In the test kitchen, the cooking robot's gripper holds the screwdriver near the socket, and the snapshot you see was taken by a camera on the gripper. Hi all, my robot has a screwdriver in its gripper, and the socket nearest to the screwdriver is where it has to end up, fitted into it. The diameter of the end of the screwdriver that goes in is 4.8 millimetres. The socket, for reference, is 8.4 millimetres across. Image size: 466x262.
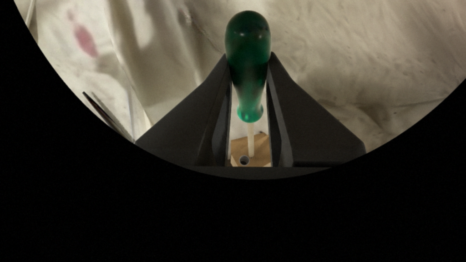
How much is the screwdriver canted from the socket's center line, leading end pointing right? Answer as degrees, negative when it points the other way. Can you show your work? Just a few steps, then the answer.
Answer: Leading end at (251, 157)
50 mm back along its center line: (250, 132)
If it were straight, that would be at (258, 142)
The difference has a component of 6.9 px left
At about 1.35 px/mm, that's 6.9 / 1.35 = 5.1 mm
Its tail end leans asin(5.1 / 50) = 6° that way, so its leading end points right
So: +6
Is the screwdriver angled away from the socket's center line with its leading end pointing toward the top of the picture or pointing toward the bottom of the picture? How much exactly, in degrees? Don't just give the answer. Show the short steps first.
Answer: Leading end at (251, 157)
50 mm back along its center line: (250, 132)
If it were straight, that would be at (258, 142)
The difference has a component of 10.1 px toward the top of the picture
At about 1.29 px/mm, that's 10.1 / 1.29 = 7.8 mm
Its tail end leans asin(7.8 / 50) = 9° that way, so its leading end points toward the bottom of the picture
So: 9 degrees down
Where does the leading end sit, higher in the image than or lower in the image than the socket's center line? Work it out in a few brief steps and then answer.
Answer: Leading end at (251, 157), socket at (244, 160)
Gap along the axis ≈ 2.0 mm
Pushed straight in, it lands at (251, 158)
Its miss has a component of 2.3 px toward the top of the picture
Scale that way ≈ 1.06 px/mm
Offset = 2.3 / 1.06 = 2.2 mm
So: Higher
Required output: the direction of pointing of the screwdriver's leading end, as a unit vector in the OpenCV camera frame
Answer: [0.07, 0.47, 0.88]
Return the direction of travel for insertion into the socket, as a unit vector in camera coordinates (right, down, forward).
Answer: [-0.03, 0.32, 0.95]
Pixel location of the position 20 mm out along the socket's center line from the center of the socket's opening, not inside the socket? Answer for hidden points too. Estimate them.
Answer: (246, 155)
